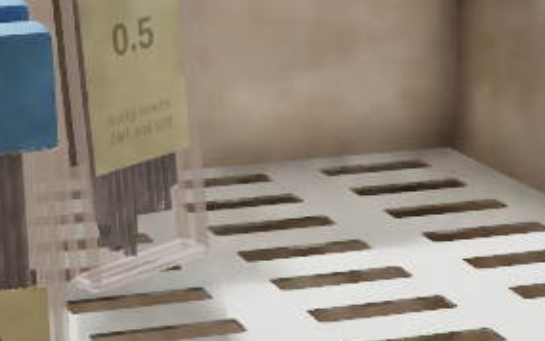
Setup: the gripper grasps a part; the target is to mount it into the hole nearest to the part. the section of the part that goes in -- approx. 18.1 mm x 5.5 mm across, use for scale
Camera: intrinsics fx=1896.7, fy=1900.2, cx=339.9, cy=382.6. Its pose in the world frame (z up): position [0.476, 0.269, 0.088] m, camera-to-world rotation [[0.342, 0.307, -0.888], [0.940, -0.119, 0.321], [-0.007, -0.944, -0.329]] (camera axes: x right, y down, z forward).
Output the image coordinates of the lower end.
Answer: (141, 269)
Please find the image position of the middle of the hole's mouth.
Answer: (138, 300)
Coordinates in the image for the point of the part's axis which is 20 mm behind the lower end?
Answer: (126, 111)
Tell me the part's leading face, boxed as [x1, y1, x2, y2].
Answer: [68, 243, 211, 296]
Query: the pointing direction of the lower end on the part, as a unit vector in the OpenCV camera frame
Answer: [0.04, 0.90, 0.42]
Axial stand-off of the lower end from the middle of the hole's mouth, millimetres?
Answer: 2.6 mm
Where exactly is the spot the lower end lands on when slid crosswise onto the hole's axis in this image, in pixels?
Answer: (137, 279)
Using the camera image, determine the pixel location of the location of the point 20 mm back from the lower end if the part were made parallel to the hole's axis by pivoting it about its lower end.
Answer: (134, 106)
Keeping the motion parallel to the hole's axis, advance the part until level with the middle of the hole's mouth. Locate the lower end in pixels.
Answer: (142, 289)
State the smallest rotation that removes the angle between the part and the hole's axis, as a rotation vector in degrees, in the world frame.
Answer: [-4, -5, 0]
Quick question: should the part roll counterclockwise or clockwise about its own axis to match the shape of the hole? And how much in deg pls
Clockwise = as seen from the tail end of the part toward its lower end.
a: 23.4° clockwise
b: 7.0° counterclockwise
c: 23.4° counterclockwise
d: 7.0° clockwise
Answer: a
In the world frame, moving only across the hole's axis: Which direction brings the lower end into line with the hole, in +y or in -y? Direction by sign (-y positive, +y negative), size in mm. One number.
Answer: 1.6
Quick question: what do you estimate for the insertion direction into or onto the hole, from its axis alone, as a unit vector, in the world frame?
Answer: [0.00, 0.00, -1.00]
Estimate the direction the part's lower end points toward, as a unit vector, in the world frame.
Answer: [-0.08, 0.07, -0.99]
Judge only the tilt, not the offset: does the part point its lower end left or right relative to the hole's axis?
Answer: Right
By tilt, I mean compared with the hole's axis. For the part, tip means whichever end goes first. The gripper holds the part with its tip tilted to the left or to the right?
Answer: The tip is tilted to the right.
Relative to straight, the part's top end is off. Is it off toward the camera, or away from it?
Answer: toward
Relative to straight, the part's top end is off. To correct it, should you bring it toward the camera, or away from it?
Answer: away
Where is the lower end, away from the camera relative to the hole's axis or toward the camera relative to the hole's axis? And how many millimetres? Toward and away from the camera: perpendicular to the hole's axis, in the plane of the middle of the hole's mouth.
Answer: 4.4 mm away
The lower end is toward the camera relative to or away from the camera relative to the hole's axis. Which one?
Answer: Away
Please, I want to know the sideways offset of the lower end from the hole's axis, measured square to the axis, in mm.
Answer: 4.5
